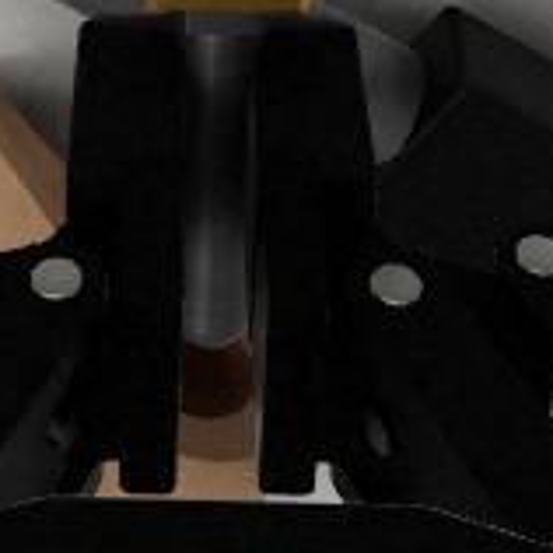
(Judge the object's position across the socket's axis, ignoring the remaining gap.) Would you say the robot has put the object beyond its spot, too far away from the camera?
No
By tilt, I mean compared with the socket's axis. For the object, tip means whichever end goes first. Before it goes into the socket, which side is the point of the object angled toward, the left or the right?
It's angled toward the right.
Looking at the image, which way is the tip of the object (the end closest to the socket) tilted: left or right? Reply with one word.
right
